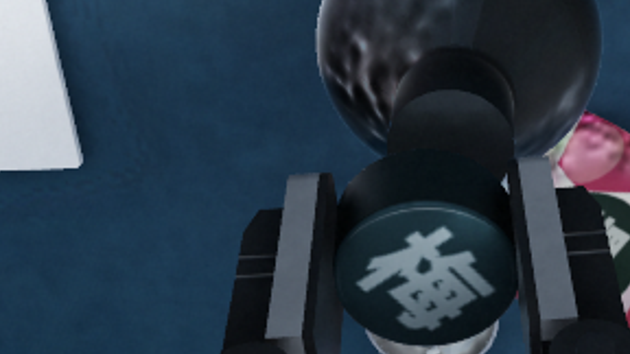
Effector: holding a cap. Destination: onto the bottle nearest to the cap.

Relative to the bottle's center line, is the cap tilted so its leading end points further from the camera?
No
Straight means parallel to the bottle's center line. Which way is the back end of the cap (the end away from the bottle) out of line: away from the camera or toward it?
Away from the camera
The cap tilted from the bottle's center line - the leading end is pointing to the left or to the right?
Left
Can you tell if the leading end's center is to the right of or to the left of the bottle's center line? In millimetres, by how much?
3.2 mm left
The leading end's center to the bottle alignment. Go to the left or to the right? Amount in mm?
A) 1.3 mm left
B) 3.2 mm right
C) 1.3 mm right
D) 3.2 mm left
B
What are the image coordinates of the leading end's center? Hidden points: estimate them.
(425, 220)
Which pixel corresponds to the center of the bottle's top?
(450, 147)
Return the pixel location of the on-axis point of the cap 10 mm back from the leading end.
(425, 259)
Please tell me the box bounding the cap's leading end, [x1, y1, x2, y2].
[336, 147, 513, 288]
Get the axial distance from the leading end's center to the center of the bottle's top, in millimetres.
26.0
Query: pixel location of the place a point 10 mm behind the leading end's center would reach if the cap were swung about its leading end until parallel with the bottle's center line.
(421, 253)
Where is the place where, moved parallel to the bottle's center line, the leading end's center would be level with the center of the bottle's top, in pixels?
(433, 148)
